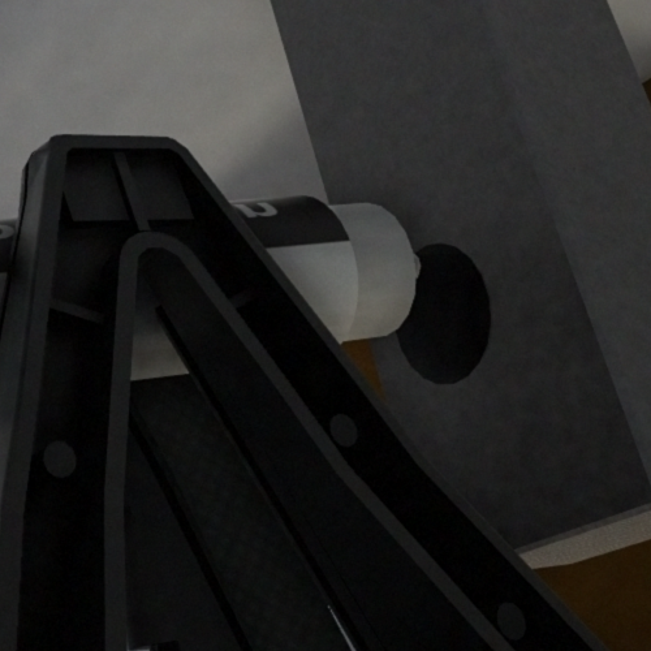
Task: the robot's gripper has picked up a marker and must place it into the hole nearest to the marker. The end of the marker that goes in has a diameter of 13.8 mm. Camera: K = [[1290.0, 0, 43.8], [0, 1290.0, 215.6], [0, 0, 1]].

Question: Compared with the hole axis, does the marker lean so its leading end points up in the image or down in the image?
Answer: Up

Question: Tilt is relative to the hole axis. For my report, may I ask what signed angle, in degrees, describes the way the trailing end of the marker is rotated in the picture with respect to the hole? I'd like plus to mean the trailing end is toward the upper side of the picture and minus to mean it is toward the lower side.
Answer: -4.3°

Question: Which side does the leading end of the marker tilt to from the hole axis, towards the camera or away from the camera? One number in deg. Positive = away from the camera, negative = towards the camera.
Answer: 1.1

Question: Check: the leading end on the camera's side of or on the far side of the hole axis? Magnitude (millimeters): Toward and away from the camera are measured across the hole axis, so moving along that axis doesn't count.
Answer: 1.4 mm to the camera's side

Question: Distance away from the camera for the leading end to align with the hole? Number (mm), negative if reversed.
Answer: 1.4

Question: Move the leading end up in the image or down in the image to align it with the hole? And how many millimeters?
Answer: 5.2 mm down

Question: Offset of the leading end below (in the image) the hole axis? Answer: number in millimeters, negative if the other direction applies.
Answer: -5.2

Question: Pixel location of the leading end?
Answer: (415, 265)

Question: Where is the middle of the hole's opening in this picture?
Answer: (439, 313)

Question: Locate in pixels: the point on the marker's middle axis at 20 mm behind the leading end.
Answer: (257, 281)

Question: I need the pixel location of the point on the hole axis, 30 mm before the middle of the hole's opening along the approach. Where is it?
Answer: (198, 319)

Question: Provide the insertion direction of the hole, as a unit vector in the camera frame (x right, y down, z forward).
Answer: [0.91, 0.01, 0.41]

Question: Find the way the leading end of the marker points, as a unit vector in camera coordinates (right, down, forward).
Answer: [0.90, -0.06, 0.43]

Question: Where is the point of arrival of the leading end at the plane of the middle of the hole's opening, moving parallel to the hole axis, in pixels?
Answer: (447, 265)

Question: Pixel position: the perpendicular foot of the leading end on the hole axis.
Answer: (408, 314)
